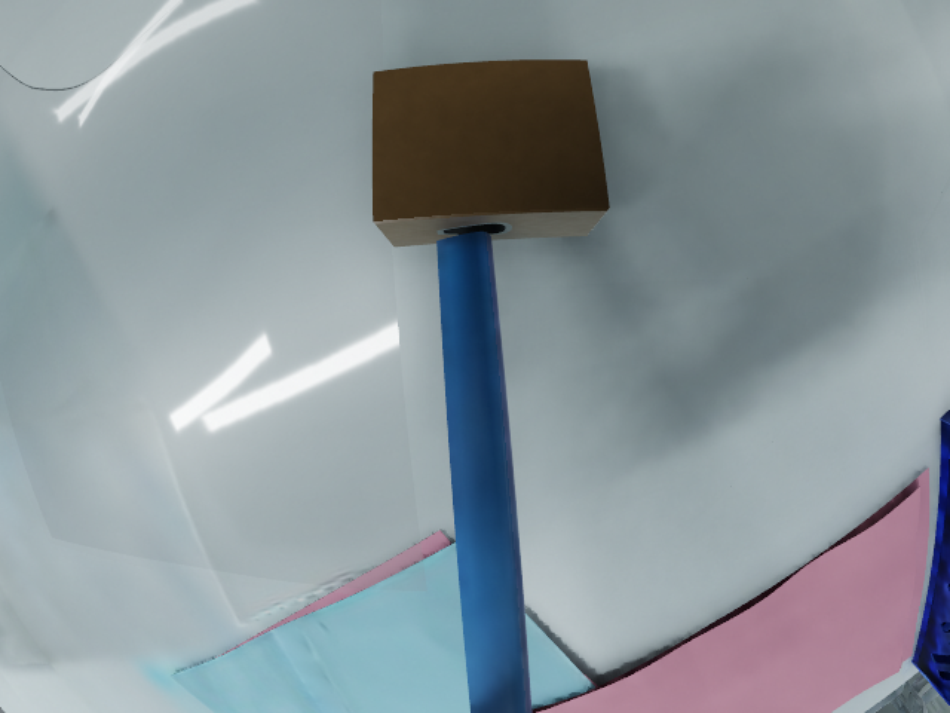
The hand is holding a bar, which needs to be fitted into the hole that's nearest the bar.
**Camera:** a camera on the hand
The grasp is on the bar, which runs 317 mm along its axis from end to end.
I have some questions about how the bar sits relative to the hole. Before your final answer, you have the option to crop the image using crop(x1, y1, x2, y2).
crop(370, 210, 580, 420)
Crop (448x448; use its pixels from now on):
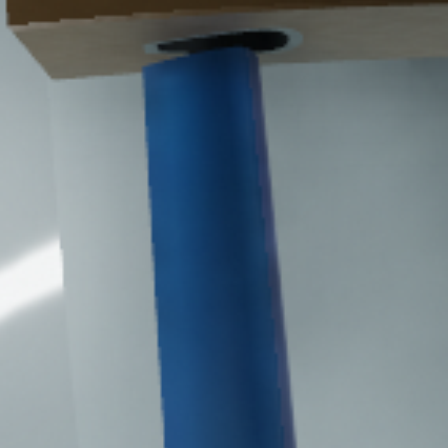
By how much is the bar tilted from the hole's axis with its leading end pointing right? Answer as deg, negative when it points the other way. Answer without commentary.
-1
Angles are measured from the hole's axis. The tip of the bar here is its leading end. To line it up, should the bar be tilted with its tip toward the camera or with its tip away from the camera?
Tilt it 15° with its tip toward the camera.
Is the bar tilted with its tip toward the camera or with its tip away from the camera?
It's tilted 15° with its tip away from the camera.
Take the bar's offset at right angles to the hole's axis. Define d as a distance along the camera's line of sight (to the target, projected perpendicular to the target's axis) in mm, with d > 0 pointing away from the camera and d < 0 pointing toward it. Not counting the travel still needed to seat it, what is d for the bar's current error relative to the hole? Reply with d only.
-2.2
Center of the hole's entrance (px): [223, 43]
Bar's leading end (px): [201, 66]
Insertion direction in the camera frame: [-0.06, -1.00, 0.00]
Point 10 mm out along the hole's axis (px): [228, 128]
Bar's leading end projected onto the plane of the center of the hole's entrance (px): [199, 40]
